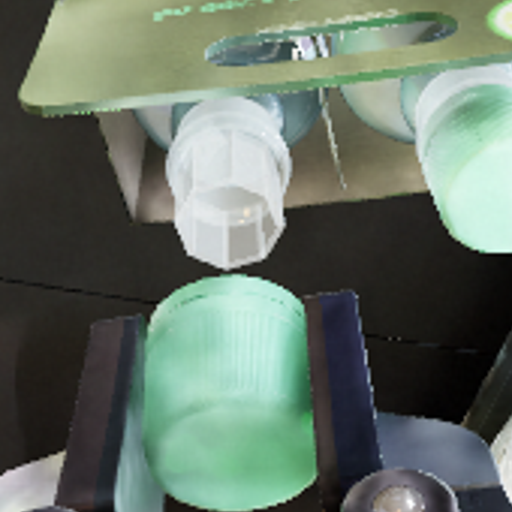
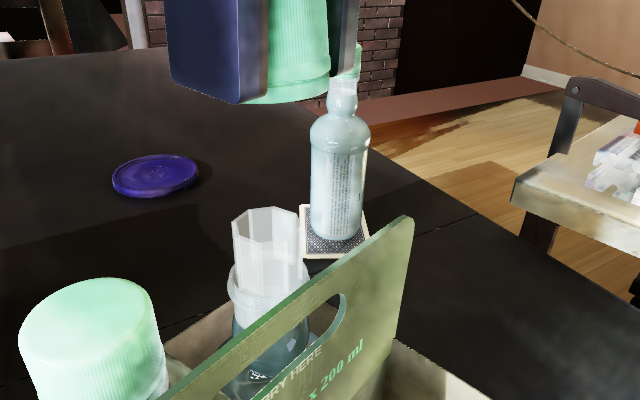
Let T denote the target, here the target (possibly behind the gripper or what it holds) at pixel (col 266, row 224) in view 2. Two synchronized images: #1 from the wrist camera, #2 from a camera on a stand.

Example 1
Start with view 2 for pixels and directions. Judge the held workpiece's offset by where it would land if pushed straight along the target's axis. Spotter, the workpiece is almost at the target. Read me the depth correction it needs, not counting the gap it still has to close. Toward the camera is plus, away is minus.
-4 mm
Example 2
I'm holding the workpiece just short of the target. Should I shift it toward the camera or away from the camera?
I should shift it away from the camera.
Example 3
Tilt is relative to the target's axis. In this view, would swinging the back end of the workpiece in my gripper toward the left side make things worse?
Yes
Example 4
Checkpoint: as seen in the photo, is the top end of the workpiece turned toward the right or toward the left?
left
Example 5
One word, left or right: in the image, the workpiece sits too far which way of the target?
right
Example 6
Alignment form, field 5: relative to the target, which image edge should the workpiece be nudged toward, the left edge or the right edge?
Left edge
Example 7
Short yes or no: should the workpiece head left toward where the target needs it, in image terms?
Yes
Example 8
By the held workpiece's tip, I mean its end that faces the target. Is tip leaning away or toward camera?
toward
